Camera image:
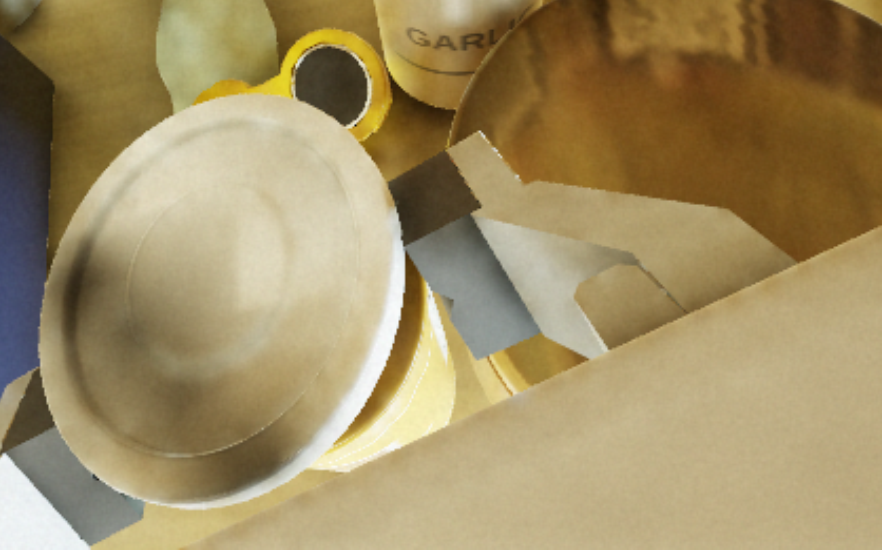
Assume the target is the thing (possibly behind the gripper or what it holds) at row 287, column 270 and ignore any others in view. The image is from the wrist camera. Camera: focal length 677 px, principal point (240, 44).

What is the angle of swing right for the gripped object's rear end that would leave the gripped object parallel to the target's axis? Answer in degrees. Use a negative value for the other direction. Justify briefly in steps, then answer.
Leading end at (215, 275)
10 mm back along its center line: (173, 245)
If it were straight, that would be at (187, 253)
The difference has a component of 15.5 px left
At about 8.1 px/mm, that's 15.5 / 8.1 = 1.9 mm
Its rear end leans asin(1.9 / 10) = 11° that way, so its leading end points right
So: 11
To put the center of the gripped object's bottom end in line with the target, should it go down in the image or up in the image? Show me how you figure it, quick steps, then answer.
Leading end at (215, 275), target at (270, 287)
Gap along the axis ≈ 25.4 mm
Pushed straight on, it lands at (268, 315)
Its miss has a component of 28.0 px down in the image
Scale that way ≈ 6.6 px/mm
Offset = 28.0 / 6.6 = 4.2 mm
So: up
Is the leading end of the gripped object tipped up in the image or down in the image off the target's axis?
down
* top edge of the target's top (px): (267, 147)
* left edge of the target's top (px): (131, 297)
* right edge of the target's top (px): (426, 275)
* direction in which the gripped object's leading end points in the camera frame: [0.47, 0.58, 0.67]
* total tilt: 13 degrees
